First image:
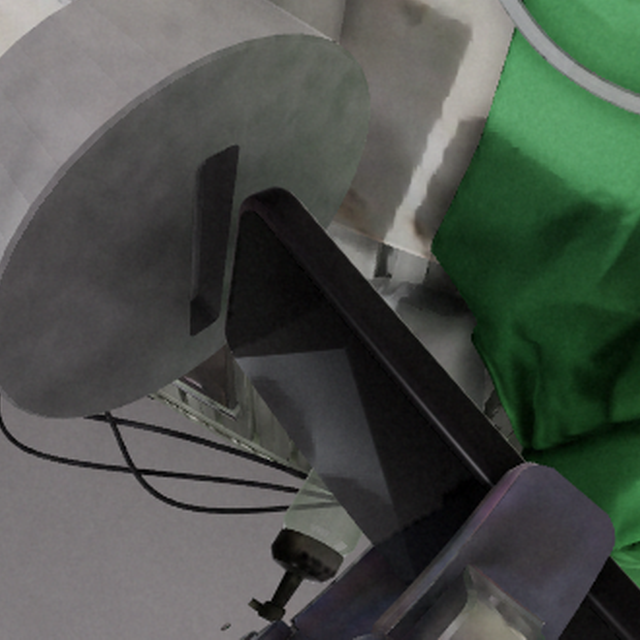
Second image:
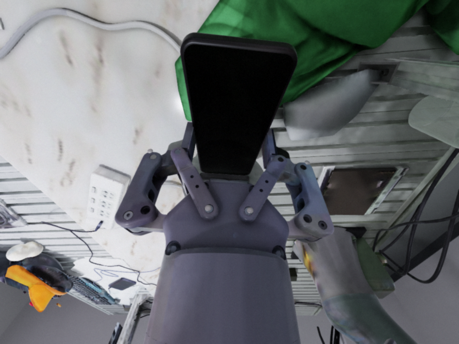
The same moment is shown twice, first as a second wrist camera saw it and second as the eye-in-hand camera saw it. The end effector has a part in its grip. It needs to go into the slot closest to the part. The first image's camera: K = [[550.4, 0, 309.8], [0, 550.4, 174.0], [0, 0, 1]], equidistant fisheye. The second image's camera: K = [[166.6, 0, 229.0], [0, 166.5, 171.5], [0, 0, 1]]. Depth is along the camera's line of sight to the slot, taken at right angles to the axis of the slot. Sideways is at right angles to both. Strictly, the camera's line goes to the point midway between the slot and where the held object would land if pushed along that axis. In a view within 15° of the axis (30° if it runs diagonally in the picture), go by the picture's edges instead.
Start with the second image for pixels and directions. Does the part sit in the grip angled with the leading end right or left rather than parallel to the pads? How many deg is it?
0°

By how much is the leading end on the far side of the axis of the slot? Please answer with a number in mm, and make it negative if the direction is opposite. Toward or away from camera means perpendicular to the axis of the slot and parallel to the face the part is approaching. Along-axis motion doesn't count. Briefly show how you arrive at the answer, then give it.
The second image: leading end at (225, 172), slot at (224, 177)
The first image: leading end at (241, 269), slot at (209, 258)
Let g be the gap along the axis, d the offset away from the second image's camera, and s the offset to the right in the second image
s ≈ 0.2 mm
In the second image it looks 8.1 mm out along the axis: 0.57 g + 0.82 d = 8.1
In the first image it looks 7.9 mm out along the axis: 0.9 g + 0.2 d + 0.38 s = 7.9
Solving: g = 7.7 mm, d = 4.5 mm
So: 4.5

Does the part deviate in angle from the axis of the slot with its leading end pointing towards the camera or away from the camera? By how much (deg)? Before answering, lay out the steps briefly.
If it were straight, the part would be seen about 37° from end-on
It's seen about 27° from end-on
Its tail end leans 37 - 27 = 10° towards the camera, so its leading end points away from the camera
So: 10° away
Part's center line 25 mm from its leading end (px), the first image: (296, 343)
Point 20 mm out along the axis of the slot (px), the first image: (261, 309)
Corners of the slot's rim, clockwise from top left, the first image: (196, 164), (240, 141), (219, 318), (189, 339)
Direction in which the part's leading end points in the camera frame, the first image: [-0.58, -0.65, 0.49]
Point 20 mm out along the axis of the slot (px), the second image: (225, 169)
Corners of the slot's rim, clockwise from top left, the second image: (200, 172), (249, 176), (249, 182), (199, 179)
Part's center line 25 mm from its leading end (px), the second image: (226, 164)
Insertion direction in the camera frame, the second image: [-0.07, 0.60, 0.80]
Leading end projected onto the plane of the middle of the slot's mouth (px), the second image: (225, 175)
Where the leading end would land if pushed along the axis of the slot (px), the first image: (222, 250)
